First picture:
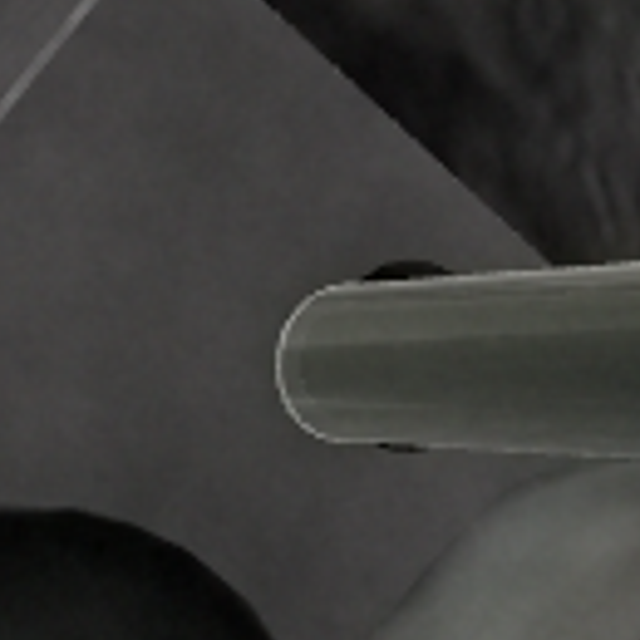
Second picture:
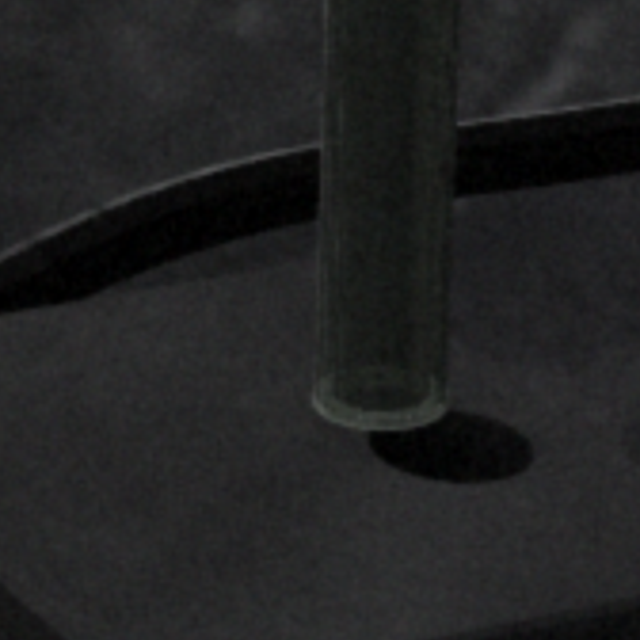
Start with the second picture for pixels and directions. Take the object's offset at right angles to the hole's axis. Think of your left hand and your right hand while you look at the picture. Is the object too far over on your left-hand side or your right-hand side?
It's too far over on the left-hand side.

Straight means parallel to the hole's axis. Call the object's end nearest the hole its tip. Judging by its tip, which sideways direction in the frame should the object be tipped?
Left

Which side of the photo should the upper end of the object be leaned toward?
The right.

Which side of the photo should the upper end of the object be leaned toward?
The right.

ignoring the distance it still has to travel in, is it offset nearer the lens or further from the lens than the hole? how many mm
further from the lens, 1 mm

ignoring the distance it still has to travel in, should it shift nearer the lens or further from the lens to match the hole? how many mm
nearer the lens, 1 mm
